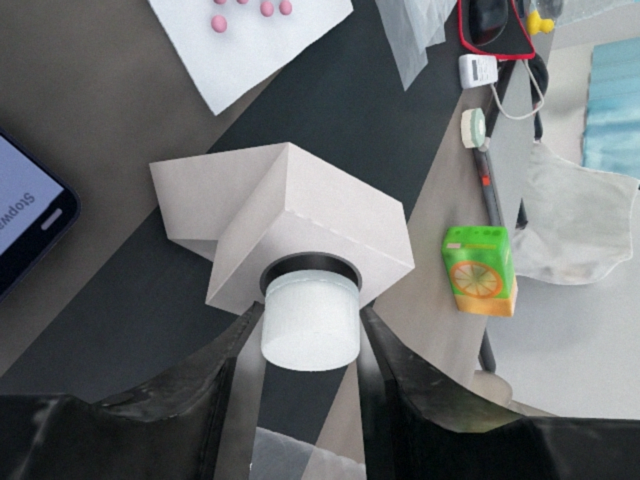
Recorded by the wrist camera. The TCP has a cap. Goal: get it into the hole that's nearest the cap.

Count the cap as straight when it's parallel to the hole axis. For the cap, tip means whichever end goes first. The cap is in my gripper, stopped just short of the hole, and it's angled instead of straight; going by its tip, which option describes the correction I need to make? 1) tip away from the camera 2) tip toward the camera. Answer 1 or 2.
1

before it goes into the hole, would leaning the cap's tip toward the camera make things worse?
yes

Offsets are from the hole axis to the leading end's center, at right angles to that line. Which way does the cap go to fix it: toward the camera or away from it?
Toward the camera, 2 mm.

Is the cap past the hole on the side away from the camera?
Yes

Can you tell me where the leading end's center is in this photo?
(312, 295)

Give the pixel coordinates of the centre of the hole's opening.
(310, 285)

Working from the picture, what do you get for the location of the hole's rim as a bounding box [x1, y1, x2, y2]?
[263, 254, 358, 311]

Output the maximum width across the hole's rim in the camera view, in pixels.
95 px

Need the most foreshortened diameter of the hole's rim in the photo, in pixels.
57 px

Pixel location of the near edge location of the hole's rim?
(311, 254)

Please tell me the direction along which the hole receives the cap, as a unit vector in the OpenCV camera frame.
[-0.01, -0.74, 0.68]

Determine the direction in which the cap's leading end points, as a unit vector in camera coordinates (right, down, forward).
[0.01, -0.79, 0.61]

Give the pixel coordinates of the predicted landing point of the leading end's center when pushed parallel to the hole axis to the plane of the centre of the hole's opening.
(312, 288)

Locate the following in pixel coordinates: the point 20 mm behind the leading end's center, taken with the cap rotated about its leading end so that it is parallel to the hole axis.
(312, 349)
